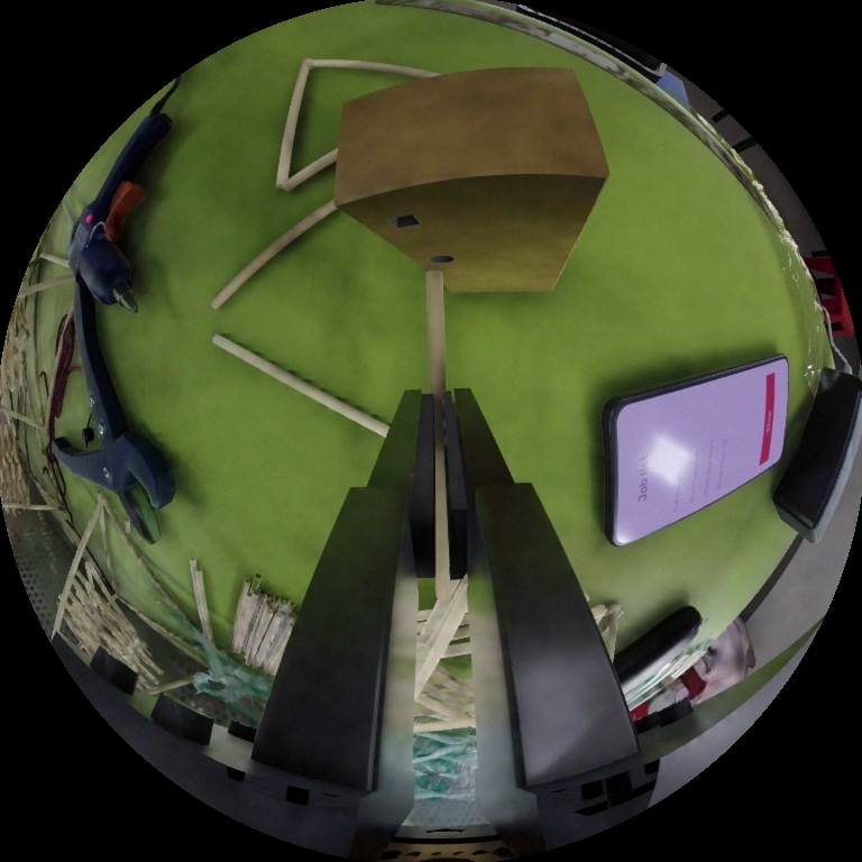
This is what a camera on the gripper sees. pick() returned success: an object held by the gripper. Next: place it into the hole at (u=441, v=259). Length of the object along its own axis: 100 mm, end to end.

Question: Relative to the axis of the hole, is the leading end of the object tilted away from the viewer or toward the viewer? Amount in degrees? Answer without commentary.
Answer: away, 1°
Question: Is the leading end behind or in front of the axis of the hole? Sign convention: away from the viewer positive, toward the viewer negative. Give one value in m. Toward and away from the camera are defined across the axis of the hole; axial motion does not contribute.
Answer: 0.0095
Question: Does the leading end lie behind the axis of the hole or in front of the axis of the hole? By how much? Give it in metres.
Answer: behind, 0.0095 m
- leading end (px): [434, 271]
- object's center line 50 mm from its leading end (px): [439, 462]
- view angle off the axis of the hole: 72°
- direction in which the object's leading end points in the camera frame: [-0.03, -0.97, -0.23]
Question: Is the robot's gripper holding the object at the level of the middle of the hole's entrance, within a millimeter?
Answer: yes
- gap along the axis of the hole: 0.0002 m
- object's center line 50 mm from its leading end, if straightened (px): [440, 461]
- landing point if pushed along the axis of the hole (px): [434, 270]
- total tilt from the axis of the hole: 1°
